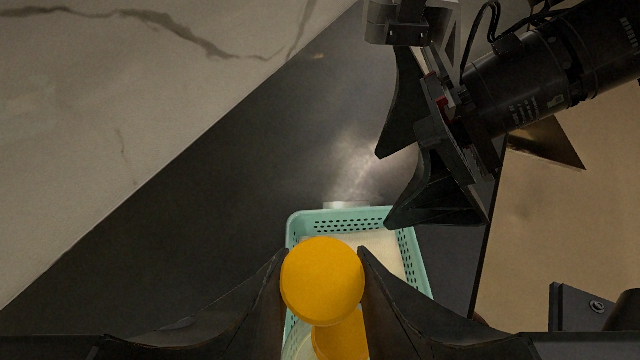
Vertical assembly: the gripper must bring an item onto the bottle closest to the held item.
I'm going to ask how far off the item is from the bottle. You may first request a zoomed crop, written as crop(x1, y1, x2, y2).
crop(250, 200, 410, 360)
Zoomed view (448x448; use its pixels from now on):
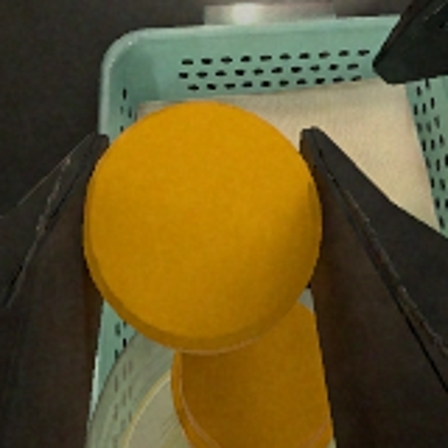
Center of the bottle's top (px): (257, 366)
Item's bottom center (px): (203, 234)
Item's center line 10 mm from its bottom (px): (201, 222)
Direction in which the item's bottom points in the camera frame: [0.03, 0.47, 0.88]

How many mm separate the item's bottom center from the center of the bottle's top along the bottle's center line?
Hard to tell from nearly end-on: probably 31 to 48 mm. A side view would settle it.
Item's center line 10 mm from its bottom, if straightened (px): (201, 206)
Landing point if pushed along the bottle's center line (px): (210, 306)

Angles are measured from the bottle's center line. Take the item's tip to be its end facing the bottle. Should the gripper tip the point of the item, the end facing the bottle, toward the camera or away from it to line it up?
Toward the camera

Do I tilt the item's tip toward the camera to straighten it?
Yes.

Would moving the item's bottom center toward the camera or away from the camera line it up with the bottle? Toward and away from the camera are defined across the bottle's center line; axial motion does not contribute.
Toward

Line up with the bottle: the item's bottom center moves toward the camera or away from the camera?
Toward
